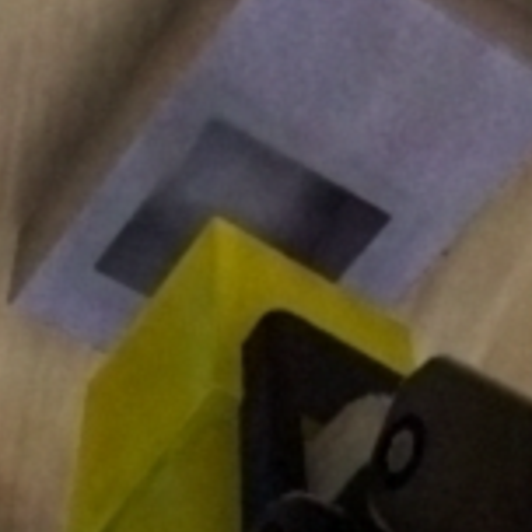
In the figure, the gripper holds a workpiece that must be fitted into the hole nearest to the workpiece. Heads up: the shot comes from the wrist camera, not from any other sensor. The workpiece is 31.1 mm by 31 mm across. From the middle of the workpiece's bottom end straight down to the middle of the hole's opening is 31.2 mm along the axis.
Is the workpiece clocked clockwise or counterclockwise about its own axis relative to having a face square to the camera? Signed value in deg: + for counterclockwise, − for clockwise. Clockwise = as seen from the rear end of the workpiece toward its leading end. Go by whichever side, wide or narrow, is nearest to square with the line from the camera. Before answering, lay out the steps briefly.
Across its leading end, its midline runs from (147, 303) to (343, 413)
Square to the camera, that would run from (129, 364) to (365, 354)
So it's rolled about 36° clockwise
Answer: -36
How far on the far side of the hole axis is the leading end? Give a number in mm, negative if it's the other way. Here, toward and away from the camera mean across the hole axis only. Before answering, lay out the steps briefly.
Leading end at (247, 359), hole at (241, 242)
Gap along the axis ≈ 31.2 mm
Pushed straight in, it lands at (242, 223)
Its miss has a component of 18.6 px toward the camera
Scale that way ≈ 5.48 px/mm
Offset = 18.6 / 5.48 = 3.4 mm
Answer: -3.4
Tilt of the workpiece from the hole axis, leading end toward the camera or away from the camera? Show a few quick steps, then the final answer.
If it were straight, the workpiece would be seen about 40° from end-on
It's seen about 33° from end-on
Its rear end leans 40 - 33 = 7° toward the camera, so its leading end points away from the camera
Answer: Away
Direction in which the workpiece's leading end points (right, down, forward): [-0.06, -0.43, 0.90]
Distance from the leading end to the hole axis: 3.4 mm
